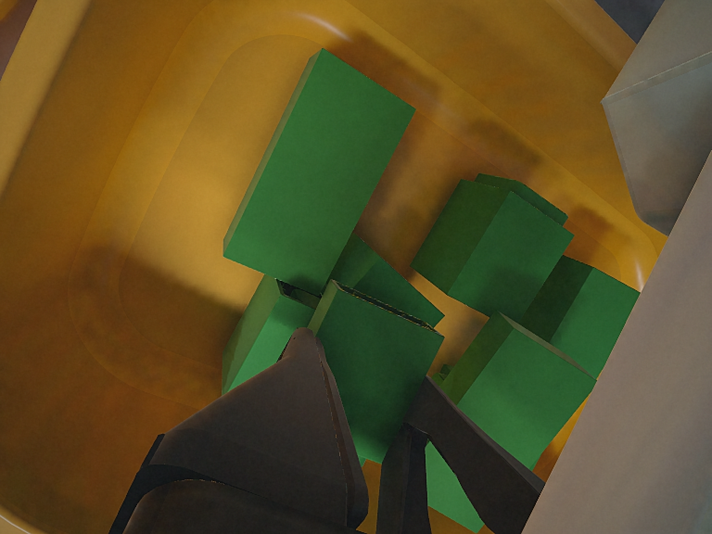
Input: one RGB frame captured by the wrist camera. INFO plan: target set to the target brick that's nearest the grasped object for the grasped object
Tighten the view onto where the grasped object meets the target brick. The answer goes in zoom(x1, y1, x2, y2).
zoom(180, 174, 540, 534)
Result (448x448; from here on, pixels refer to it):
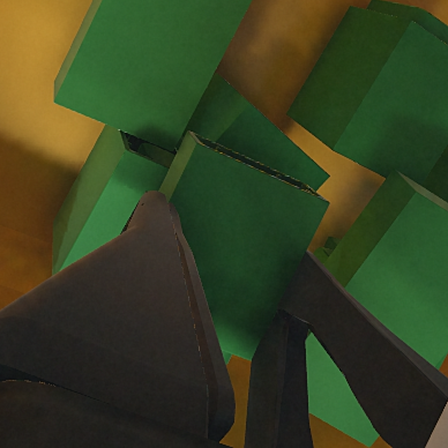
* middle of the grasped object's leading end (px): (212, 230)
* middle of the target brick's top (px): (147, 240)
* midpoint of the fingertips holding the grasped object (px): (215, 244)
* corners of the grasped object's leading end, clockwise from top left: (187, 129), (305, 183), (236, 324), (115, 279)
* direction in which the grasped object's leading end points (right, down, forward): [-0.18, -0.14, 0.97]
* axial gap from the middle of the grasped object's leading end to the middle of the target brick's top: 9 mm
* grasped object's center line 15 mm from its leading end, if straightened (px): (231, 265)
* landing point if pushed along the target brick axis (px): (203, 212)
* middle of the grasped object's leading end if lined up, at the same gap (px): (153, 260)

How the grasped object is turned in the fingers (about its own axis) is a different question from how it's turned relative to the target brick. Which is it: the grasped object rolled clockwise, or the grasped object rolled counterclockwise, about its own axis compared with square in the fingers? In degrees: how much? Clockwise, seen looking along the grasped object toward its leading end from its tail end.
counterclockwise, 1°

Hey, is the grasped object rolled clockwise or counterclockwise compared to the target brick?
counterclockwise

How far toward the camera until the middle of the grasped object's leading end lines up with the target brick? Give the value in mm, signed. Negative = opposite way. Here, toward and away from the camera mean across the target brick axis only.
-1

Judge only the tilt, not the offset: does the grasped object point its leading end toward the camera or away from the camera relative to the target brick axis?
away

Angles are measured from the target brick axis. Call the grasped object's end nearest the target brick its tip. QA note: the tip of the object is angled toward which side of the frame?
Right

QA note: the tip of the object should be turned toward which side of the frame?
Left
